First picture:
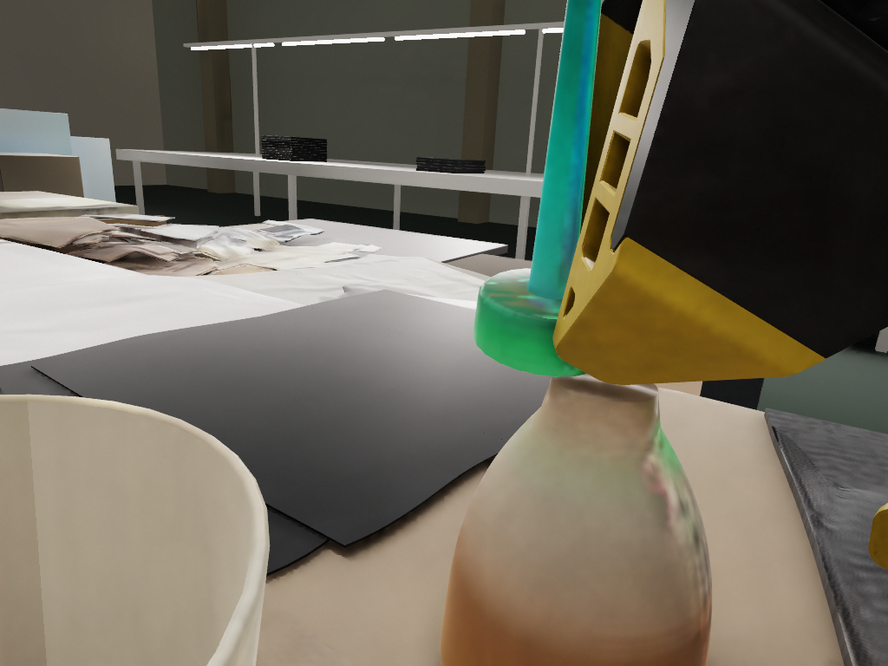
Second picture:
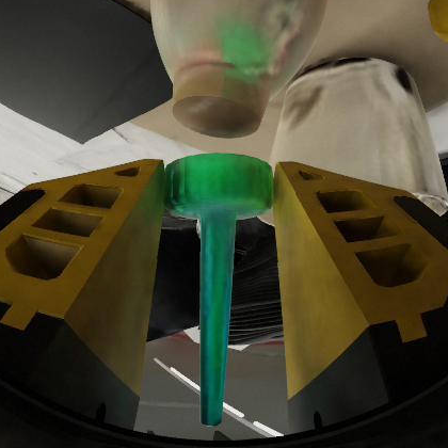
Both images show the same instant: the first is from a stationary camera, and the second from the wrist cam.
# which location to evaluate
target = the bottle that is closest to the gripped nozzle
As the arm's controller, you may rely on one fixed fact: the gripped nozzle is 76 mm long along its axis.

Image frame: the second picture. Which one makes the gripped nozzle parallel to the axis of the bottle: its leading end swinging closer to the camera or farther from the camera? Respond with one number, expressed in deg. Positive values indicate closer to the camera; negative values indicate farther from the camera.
+1
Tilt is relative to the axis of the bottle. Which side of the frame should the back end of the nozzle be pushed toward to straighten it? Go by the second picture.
Left
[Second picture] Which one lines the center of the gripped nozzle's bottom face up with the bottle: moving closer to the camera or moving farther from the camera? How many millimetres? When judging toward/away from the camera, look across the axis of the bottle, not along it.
15.1 mm closer
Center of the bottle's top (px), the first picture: [604, 382]
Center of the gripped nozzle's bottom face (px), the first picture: [543, 342]
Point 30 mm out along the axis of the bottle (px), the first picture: [622, 254]
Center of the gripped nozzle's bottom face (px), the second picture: [218, 171]
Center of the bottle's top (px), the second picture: [215, 119]
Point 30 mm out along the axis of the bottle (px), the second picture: [193, 228]
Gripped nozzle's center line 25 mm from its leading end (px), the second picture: [218, 254]
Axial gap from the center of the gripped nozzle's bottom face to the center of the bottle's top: 9.4 mm
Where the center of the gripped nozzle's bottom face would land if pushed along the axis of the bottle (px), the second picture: [223, 143]
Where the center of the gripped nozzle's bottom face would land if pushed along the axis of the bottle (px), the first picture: [539, 381]
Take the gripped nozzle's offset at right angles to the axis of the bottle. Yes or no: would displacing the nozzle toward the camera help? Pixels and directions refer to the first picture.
No
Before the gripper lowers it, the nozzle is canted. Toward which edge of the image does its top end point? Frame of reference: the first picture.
Right
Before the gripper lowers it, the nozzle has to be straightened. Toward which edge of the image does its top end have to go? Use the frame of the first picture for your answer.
Left
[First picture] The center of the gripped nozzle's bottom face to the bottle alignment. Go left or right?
Right
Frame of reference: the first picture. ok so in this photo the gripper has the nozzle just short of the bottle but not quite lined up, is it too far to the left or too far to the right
too far to the left
